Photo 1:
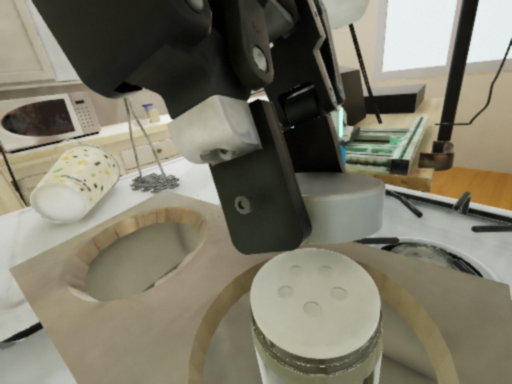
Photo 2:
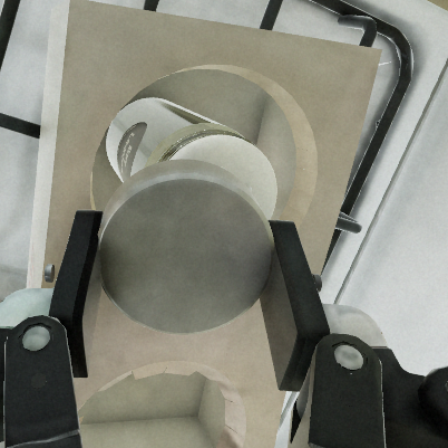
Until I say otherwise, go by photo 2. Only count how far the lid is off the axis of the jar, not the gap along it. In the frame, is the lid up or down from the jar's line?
It's down from the line in the frame.
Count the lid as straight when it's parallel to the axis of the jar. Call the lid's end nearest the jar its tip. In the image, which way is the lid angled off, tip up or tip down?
Tip up
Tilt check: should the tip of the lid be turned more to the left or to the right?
left
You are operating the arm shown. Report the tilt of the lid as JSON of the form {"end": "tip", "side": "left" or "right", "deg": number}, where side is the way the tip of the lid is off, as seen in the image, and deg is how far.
{"end": "tip", "side": "right", "deg": 14}
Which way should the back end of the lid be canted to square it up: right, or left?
It should be canted right.
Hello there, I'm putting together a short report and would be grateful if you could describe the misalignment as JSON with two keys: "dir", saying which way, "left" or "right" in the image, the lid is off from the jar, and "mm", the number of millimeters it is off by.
{"dir": "left", "mm": 16.6}
